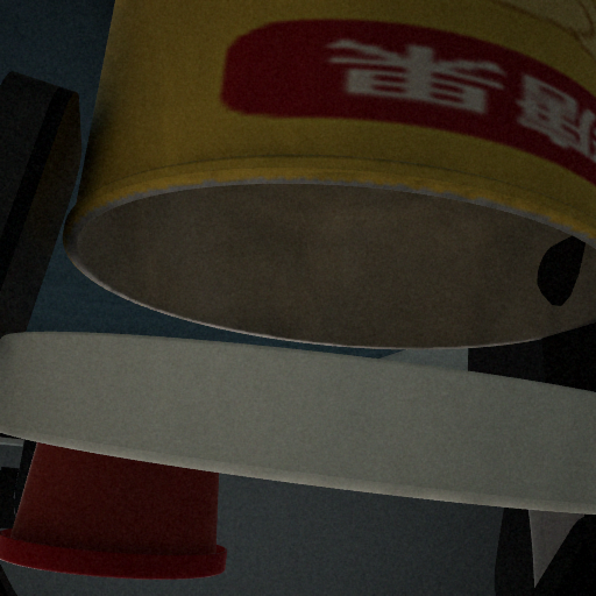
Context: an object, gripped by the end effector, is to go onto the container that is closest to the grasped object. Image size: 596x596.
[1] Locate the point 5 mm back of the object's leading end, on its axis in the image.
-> [325, 427]

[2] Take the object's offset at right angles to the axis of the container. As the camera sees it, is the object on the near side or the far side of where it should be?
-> the near side

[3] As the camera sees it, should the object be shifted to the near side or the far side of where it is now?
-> the far side

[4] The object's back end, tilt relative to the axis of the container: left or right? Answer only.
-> Left

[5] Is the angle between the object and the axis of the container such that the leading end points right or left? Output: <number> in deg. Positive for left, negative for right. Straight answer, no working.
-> -2

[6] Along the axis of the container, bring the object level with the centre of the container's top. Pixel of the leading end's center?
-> [338, 284]

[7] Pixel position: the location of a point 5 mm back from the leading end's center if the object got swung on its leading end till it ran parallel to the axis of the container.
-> [326, 427]

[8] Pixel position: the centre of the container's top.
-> [340, 294]

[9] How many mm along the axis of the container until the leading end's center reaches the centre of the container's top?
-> 13.1 mm

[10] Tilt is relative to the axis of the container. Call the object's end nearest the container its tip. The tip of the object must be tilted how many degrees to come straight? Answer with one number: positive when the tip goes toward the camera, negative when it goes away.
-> -5°

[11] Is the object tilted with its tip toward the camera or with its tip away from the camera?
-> It's tilted 5° with its tip toward the camera.

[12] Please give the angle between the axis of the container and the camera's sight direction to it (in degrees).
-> 74

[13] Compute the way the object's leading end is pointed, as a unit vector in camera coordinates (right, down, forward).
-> [0.12, -0.98, 0.18]

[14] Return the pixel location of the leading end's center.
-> [330, 386]

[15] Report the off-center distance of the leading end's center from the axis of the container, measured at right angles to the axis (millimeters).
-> 4.8
